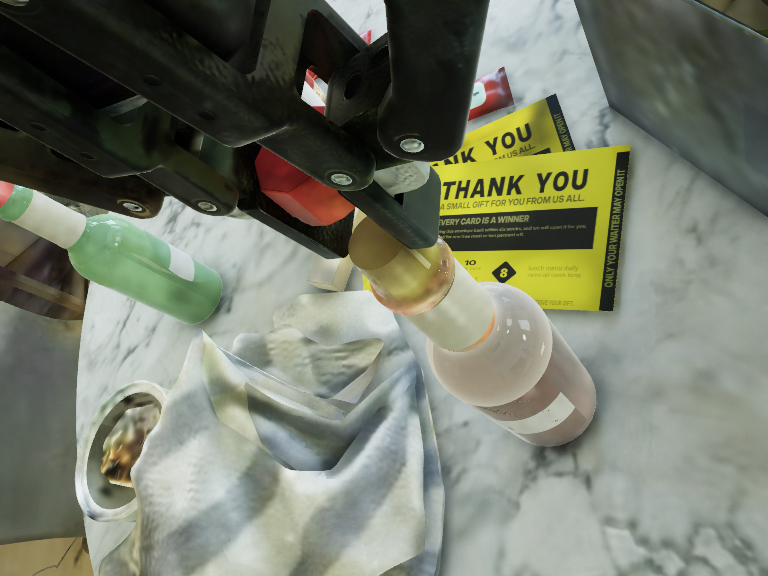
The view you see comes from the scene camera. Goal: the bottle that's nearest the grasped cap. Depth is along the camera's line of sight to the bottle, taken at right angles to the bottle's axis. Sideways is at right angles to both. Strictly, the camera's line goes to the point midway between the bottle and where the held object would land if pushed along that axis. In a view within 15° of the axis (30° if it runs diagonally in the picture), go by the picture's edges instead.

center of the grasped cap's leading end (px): (332, 183)
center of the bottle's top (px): (376, 238)
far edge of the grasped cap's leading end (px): (309, 162)
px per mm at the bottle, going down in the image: 3.8
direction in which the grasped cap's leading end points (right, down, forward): [0.49, 0.39, 0.78]
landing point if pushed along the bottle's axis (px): (375, 224)
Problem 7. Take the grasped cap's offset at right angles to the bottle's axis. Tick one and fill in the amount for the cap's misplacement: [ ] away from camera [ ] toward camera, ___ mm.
Away from camera, 4.0 mm
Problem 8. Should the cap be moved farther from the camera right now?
No
